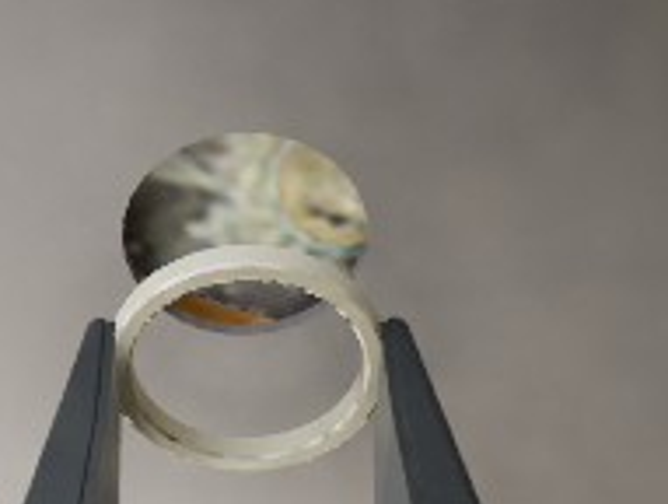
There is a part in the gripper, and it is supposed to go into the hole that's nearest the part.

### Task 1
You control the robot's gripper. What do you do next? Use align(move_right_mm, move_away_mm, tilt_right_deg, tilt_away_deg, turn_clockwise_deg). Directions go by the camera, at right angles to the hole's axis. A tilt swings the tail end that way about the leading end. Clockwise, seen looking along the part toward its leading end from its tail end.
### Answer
align(0.2, -0.3, 0, -2, 0)
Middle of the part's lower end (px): (247, 353)
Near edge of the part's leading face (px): (243, 243)
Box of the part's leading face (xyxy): [110, 244, 384, 450]
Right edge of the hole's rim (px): (369, 234)
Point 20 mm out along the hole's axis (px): (248, 342)
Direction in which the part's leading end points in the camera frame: [0.00, -0.55, 0.84]
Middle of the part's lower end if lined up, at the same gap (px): (248, 351)
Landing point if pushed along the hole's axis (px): (243, 240)
